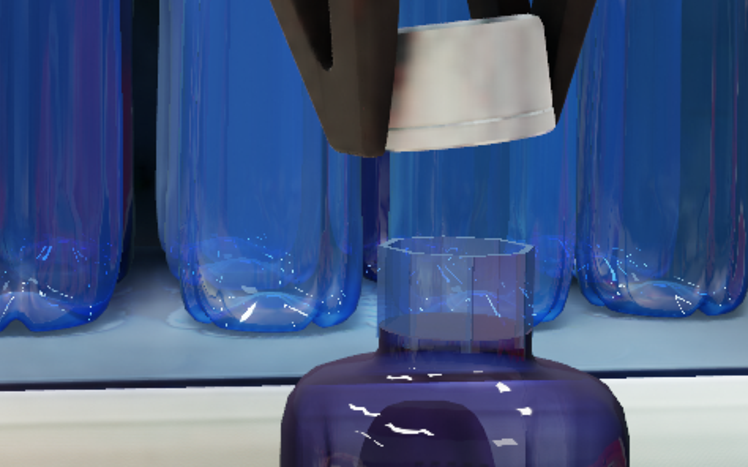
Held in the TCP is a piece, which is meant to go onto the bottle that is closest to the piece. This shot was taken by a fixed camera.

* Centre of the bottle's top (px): (456, 245)
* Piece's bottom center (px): (459, 138)
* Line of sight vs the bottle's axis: 82.5°
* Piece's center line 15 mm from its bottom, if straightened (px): (461, 49)
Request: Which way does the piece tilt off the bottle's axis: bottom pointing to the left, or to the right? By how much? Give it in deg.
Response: Right, 7.1°
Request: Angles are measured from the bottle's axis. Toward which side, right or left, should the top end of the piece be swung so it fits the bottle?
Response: right
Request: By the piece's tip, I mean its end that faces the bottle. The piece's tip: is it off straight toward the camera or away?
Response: Away, by 1.9°.
